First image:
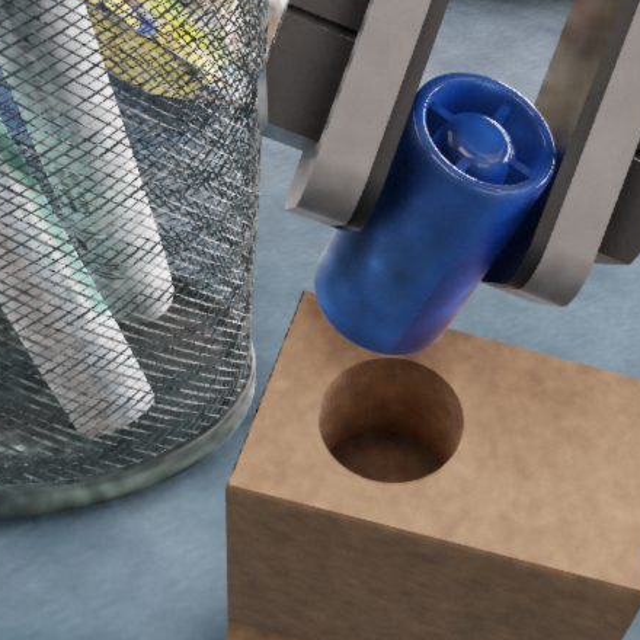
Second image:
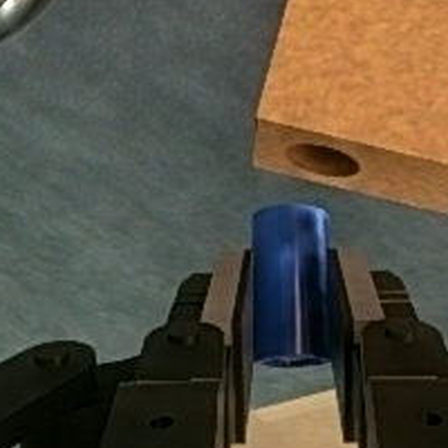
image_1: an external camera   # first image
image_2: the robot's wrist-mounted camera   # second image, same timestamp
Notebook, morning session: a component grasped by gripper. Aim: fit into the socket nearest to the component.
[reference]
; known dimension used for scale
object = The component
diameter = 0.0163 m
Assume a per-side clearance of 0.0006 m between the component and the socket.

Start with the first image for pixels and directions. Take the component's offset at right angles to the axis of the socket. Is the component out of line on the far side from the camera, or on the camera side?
On the far side from the camera, 6.2 mm.
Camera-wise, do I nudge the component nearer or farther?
nearer
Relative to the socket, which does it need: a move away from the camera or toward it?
toward
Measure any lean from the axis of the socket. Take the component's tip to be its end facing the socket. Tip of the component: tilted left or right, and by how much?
Left by 15°
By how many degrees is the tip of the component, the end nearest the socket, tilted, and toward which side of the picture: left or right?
15° to the left
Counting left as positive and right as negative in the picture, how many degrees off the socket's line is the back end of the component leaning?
-15°
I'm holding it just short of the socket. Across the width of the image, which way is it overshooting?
To the left.
